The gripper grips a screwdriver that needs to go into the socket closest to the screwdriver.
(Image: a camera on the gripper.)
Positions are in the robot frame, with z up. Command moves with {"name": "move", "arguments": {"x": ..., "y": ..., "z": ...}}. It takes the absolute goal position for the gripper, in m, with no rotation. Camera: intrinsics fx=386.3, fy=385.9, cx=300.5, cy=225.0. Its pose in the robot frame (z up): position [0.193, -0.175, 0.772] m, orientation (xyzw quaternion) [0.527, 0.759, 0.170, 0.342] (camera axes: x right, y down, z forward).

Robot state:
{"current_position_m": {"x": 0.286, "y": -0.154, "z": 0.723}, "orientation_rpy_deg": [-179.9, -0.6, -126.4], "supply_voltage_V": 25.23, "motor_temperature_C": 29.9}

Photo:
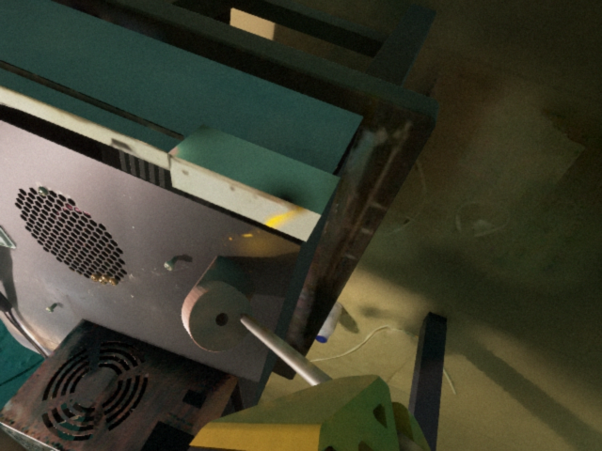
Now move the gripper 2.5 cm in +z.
{"name": "move", "arguments": {"x": 0.286, "y": -0.154, "z": 0.748}}

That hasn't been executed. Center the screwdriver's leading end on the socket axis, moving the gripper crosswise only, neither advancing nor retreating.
{"name": "move", "arguments": {"x": 0.286, "y": -0.160, "z": 0.729}}

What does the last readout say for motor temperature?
29.9 C
